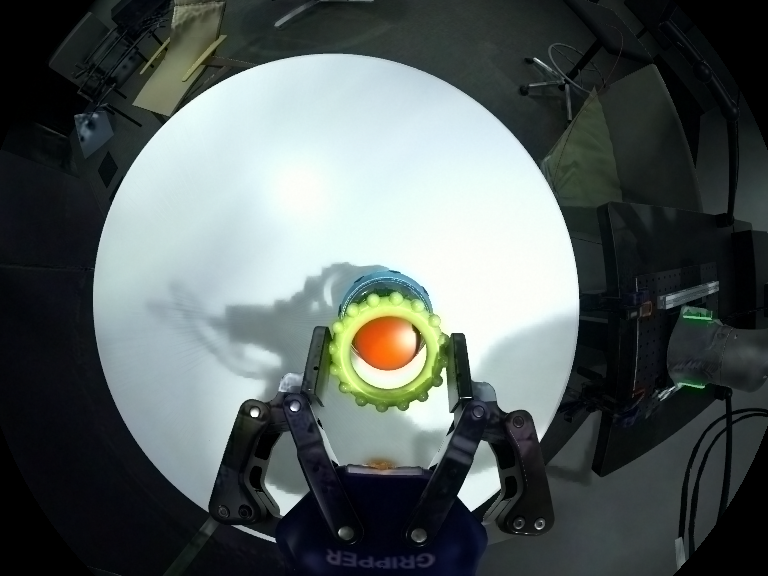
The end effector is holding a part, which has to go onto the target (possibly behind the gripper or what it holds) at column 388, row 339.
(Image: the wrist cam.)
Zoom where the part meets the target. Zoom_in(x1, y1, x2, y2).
zoom_in(310, 250, 480, 420)
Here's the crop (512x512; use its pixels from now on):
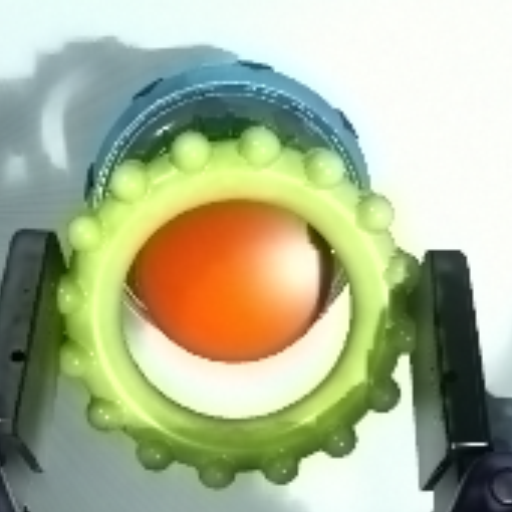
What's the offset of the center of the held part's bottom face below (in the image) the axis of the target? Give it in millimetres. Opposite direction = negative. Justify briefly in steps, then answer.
Leading end at [235, 303], target at [235, 270]
Gap along the axis ≈ 8.4 mm
Pushed straight on, it lands at [235, 294]
Its miss has a component of 23.8 px toward the bottom of the picture
Scale that way ≈ 4.92 px/mm
Offset = 23.8 / 4.92 = 4.8 mm
Answer: 4.8
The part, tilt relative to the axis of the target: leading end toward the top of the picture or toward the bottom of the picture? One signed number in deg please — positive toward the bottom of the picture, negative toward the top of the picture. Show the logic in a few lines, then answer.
Leading end at [235, 303]
10 mm back along its center line: [236, 317]
If it were straight, that would be at [236, 315]
The difference has a component of 2.1 px toward the bottom of the picture
At about 5.44 px/mm, that's 2.1 / 5.44 = 0.4 mm
Its back end leans asin(0.4 / 10) = 2° that way, so its leading end points toward the top of the picture
Answer: -2
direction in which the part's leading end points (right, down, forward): [0.00, -0.03, 1.00]
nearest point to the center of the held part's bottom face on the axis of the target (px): [235, 278]
